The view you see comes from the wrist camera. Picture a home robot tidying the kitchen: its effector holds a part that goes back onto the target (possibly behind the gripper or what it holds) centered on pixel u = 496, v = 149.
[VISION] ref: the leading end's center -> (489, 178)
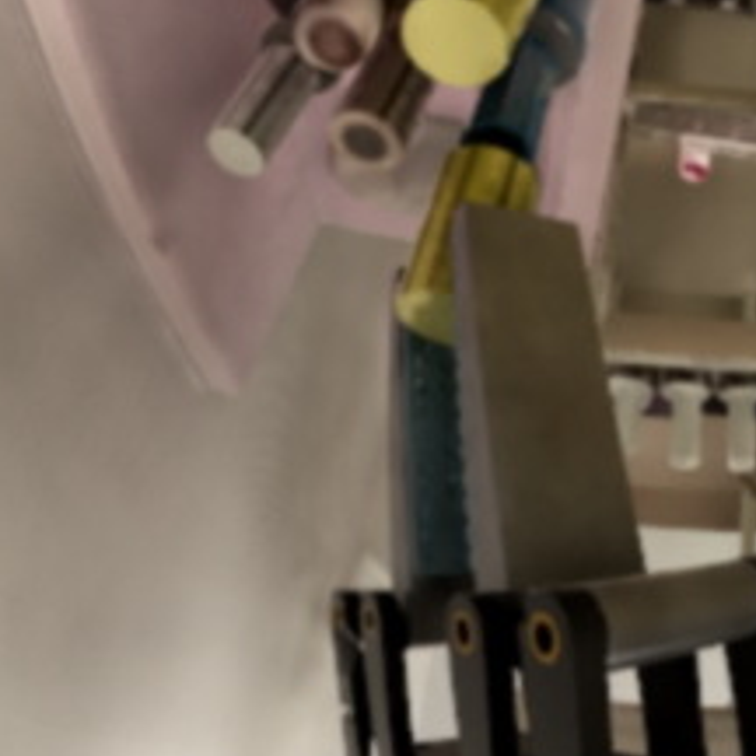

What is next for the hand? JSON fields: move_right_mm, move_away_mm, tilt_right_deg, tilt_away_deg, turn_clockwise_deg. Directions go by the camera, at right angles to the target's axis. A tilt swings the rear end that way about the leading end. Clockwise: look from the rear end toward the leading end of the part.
{"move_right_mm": -0.3, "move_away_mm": -5.3, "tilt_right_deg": -1, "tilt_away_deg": -3, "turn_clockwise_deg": 0}
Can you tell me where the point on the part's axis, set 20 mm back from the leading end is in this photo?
(467, 255)
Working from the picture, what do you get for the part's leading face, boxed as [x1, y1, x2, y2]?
[440, 143, 538, 210]
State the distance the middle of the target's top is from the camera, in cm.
15.0 cm
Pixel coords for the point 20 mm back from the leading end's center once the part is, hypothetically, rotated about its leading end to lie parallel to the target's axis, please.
(466, 252)
